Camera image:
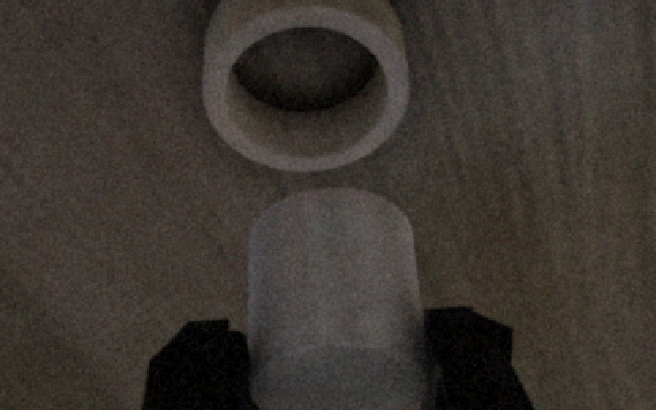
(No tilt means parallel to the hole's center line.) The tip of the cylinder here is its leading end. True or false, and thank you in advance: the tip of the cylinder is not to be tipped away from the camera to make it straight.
False
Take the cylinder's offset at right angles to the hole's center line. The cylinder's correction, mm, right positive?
-3 mm
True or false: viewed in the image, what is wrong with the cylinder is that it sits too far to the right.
True
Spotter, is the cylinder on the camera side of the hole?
No
